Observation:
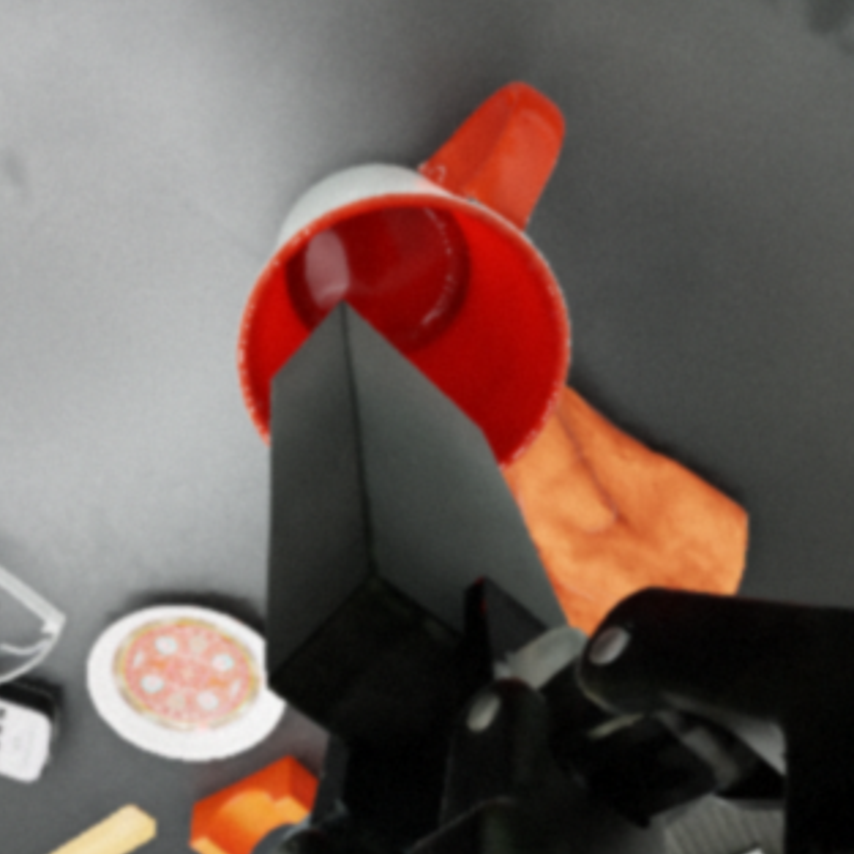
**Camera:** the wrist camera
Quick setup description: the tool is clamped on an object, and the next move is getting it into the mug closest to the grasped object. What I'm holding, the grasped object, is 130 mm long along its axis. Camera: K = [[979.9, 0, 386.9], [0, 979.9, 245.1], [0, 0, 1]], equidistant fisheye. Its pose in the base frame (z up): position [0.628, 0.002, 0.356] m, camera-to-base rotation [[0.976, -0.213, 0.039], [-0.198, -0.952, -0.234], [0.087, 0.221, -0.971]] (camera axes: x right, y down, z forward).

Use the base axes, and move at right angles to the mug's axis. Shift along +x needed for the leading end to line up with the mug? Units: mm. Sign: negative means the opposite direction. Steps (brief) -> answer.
Move right ≈ 10.3 mm, along [1.00, 0.04, 0.00]
Move farther from the camera ≈ -8.5 mm, along [0.04, -1.00, 0.00]
x: 10.3 × 1.0 + -8.5 × 0.04 = 10.0 mm
Final answer: 10.0
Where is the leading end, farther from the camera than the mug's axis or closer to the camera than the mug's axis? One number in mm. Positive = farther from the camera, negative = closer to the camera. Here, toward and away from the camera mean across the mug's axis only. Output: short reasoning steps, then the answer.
Leading end at (377, 402), mug at (406, 360)
Gap along the axis ≈ 3.1 mm
Pushed straight in, it lands at (376, 398)
Its miss has a component of 29.4 px farther from the camera
Scale that way ≈ 3.47 px/mm
Offset = 29.4 / 3.47 = 8.5 mm
Final answer: 8.5
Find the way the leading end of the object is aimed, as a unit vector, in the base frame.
[-0.01, 0.01, -1.00]
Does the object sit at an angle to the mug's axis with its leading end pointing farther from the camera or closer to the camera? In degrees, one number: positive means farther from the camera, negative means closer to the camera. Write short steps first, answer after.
If it were straight, the object would be seen about 22° from end-on
It's seen about 23° from end-on
Its back end leans 23 - 22 = 1° farther from the camera, so its leading end points closer to the camera
Final answer: -1
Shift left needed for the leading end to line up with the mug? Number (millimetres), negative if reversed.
-10.3
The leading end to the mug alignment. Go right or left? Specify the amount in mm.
right, 10.3 mm
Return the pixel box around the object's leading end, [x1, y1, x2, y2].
[265, 297, 486, 499]
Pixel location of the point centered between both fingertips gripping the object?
(451, 672)
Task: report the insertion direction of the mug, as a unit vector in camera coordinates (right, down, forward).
[-0.09, -0.22, 0.97]
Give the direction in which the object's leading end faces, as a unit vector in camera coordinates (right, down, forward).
[-0.09, -0.22, 0.97]
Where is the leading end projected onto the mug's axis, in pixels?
(407, 364)
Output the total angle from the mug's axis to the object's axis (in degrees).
0°
